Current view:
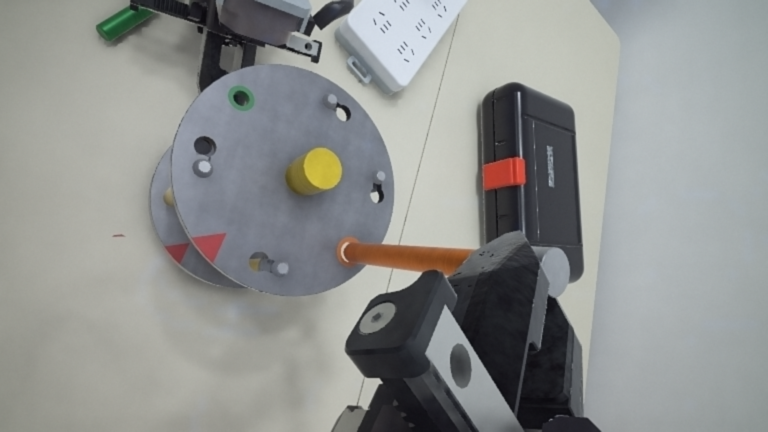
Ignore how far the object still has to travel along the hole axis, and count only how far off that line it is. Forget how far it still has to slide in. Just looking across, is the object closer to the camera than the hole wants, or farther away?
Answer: closer
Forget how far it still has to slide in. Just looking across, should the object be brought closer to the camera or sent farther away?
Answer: farther away
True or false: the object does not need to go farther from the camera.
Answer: False
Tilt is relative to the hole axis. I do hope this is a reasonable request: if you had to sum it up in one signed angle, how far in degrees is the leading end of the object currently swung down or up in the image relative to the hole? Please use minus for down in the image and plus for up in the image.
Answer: +5°
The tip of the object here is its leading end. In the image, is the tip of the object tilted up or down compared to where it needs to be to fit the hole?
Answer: up
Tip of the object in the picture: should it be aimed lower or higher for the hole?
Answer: lower
